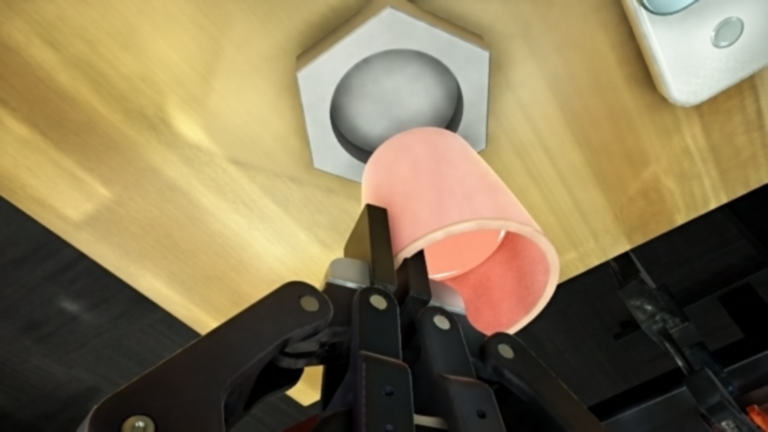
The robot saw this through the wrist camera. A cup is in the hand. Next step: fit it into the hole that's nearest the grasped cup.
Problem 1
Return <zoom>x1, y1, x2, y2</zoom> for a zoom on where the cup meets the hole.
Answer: <zoom>260, 0, 630, 370</zoom>
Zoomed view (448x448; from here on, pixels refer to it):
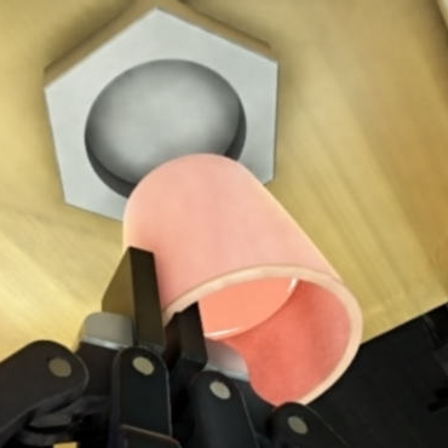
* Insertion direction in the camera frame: [-0.09, -0.62, 0.78]
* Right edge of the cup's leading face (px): (258, 191)
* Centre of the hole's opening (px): (166, 137)
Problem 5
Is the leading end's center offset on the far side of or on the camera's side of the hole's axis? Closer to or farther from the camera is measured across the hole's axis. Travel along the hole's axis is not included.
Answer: Far side
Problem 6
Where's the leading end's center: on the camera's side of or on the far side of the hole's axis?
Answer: Far side
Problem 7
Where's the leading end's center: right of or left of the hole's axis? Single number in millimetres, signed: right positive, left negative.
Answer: 3
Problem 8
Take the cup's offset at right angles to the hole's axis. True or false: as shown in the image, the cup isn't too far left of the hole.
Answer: True
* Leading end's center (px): (191, 211)
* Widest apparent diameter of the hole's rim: 163 px
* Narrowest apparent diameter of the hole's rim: 144 px
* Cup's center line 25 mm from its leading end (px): (210, 259)
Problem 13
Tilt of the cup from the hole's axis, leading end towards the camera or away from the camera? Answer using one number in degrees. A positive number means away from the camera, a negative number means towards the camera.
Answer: -3.3
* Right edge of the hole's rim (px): (245, 117)
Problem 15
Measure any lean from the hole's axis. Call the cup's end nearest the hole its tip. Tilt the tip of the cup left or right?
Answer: Right
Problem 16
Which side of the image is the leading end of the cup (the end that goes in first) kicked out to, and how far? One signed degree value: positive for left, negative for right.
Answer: 4.7°
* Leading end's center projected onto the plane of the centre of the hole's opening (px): (185, 184)
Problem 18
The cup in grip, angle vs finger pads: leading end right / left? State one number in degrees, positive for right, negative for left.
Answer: -7.0
